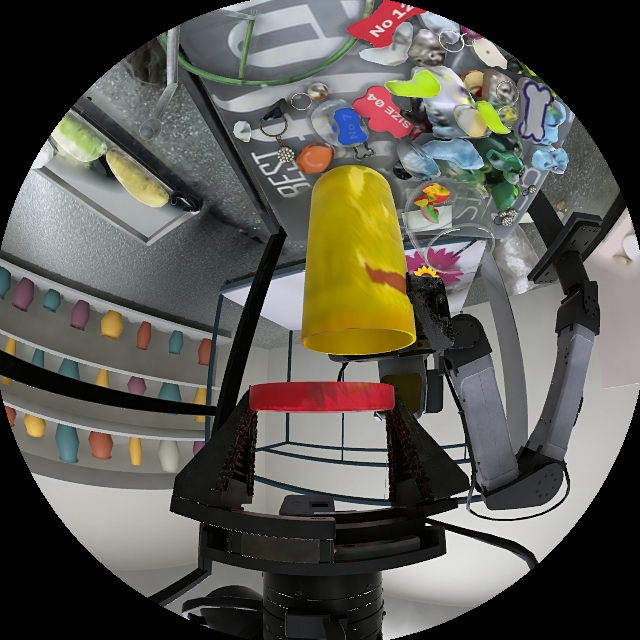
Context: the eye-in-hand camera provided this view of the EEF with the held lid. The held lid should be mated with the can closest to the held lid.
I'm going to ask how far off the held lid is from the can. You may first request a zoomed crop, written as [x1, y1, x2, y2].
[170, 230, 490, 550]
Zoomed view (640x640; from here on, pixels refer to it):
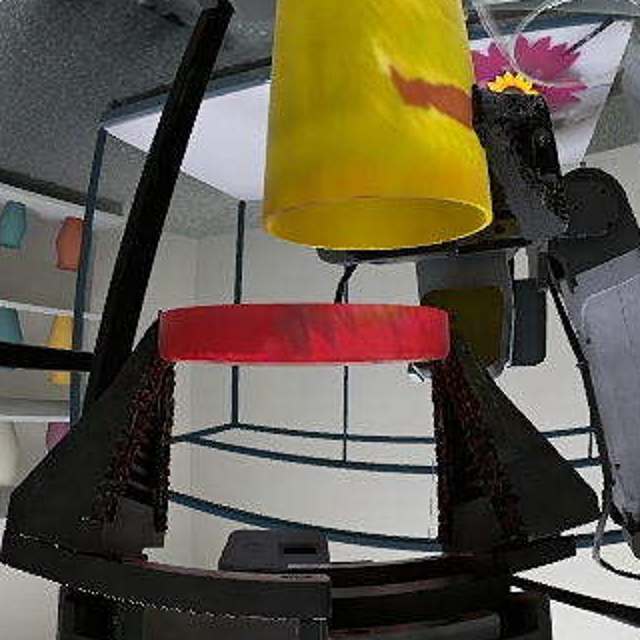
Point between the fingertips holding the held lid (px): [304, 326]
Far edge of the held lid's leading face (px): [313, 335]
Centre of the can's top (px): [376, 229]

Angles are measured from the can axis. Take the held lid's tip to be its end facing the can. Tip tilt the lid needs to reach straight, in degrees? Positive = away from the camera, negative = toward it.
-5°
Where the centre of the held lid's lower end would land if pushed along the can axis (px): [305, 218]
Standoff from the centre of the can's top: 34.1 mm
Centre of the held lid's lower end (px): [304, 324]
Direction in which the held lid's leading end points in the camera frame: [0.00, -0.91, 0.41]

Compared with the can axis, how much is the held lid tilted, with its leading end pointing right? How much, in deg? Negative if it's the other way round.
-1
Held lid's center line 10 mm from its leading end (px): [304, 355]

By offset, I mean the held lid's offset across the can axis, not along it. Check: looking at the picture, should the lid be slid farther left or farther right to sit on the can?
Farther right

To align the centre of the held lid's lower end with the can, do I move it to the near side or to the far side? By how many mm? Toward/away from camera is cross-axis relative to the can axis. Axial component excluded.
Hard to tell from this view: somewhere between 12.0 mm to the far side and 26.0 mm to the far side. I'd look again from closer, or from another side.
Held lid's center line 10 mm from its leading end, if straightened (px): [303, 355]
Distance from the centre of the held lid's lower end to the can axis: 29.8 mm
